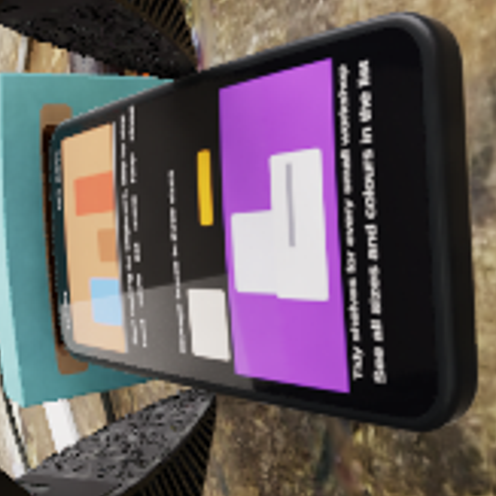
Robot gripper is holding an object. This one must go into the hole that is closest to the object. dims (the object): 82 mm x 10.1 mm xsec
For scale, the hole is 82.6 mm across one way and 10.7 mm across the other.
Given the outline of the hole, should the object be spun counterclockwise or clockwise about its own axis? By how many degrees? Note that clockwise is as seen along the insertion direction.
1 degree counterclockwise
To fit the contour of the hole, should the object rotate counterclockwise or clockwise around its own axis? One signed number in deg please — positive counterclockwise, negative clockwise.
1
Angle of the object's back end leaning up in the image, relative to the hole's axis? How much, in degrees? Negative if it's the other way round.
1
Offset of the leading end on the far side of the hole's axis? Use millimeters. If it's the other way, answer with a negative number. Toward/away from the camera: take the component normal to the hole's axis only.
0.1
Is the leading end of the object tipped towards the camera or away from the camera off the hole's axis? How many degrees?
5 degrees towards
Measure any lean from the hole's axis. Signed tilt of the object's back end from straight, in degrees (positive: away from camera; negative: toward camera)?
+5°
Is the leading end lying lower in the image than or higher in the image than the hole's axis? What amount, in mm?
0.6 mm lower
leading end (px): (63, 241)
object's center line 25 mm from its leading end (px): (93, 239)
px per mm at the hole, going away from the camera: 2.5
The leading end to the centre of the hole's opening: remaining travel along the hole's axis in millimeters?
Unclear at this size: probably 0 to 11 mm. A closer look would settle it.
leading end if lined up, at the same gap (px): (63, 239)
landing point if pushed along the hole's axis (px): (61, 241)
